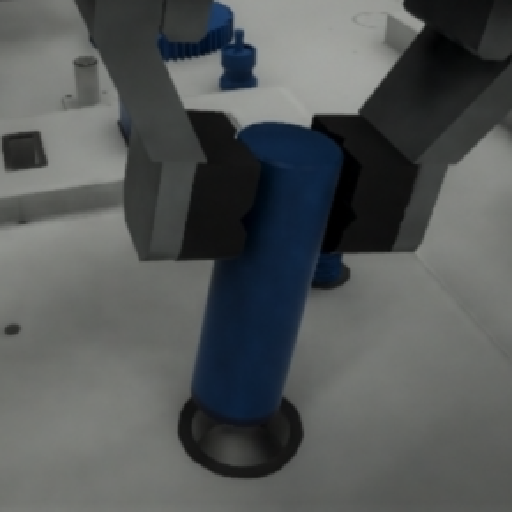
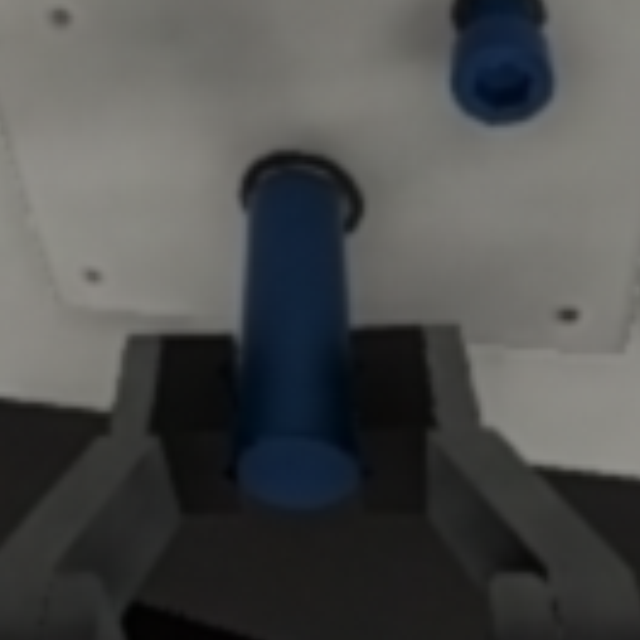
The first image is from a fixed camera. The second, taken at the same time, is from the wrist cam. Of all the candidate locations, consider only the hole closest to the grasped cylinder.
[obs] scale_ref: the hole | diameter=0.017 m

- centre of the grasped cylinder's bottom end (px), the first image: (234, 395)
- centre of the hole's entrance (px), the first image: (240, 426)
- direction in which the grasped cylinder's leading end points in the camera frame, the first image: [-0.14, 0.89, 0.43]
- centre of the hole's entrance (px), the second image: (301, 201)
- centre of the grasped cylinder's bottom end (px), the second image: (295, 204)
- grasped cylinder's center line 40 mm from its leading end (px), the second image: (296, 403)
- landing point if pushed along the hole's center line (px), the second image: (299, 187)
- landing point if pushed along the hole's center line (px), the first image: (234, 413)
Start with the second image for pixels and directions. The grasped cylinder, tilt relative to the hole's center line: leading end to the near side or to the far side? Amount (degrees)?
far side, 2°
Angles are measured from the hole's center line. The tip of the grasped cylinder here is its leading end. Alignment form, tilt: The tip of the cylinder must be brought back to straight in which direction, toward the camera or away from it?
The tip must be brought back 2° toward the camera.
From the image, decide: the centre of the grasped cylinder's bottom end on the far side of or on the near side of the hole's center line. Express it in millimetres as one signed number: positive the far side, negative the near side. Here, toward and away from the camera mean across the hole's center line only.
-3.0
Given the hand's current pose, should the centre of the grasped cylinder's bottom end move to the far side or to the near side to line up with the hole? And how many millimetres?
far side, 3.0 mm
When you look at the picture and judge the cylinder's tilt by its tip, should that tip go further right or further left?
The tip should go further right.
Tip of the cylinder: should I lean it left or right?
Right.
